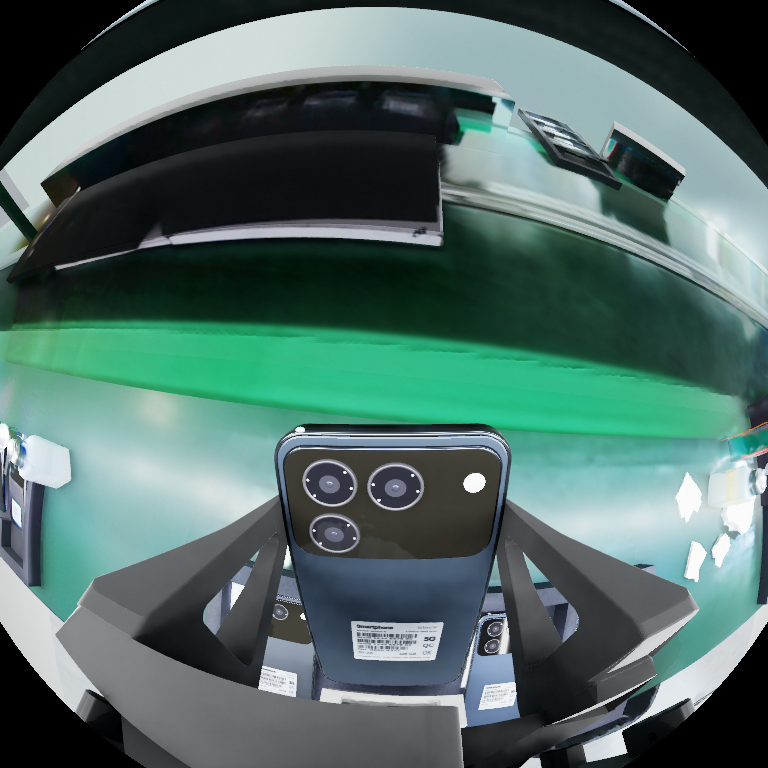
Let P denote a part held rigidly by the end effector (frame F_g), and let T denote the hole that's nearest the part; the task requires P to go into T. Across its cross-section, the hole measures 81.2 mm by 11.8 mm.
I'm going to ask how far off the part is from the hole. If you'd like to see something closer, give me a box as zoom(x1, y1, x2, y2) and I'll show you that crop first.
zoom(160, 308, 620, 768)
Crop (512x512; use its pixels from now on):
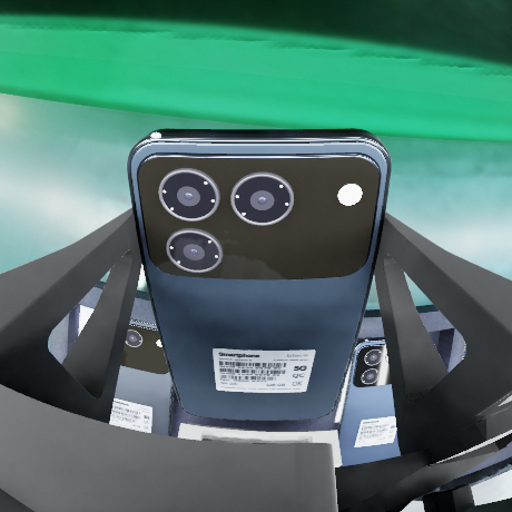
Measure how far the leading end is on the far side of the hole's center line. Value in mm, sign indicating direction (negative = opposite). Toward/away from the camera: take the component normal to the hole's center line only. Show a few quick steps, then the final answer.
Leading end at x=258, y=415, hole at x=257, y=441
Gap along the axis ≈ 87.3 mm
Pushed straight in, it lands at x=243, y=457
Its miss has a component of 18.7 px toward the camera
Scale that way ≈ 1.14 px/mm
Offset = 18.7 / 1.14 = 16.4 mm
=> -16.4
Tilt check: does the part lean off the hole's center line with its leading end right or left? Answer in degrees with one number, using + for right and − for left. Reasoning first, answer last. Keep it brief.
Leading end at x=258, y=415
50 mm back along its center line: x=258, y=370
If it were straight, that would be at x=272, y=372
The difference has a component of 13.9 px left
At about 2.31 px/mm, that's 13.9 / 2.31 = 6.0 mm
Its rear end leans asin(6.0 / 50) = 7° that way, so its leading end points right
=> 7
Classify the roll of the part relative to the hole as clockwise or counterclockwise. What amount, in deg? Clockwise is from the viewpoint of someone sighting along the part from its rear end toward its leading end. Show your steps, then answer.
Across its leading end, its midline runs from x=197, y=411 to x=320, y=412
Matched to the hole, that would run from x=197, y=412 to x=320, y=412
So it's rolled about 0°
=> 0 degrees
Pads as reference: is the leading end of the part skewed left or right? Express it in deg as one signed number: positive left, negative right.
-2
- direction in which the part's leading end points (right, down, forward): [0.02, 0.99, 0.17]
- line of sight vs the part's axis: 25 degrees
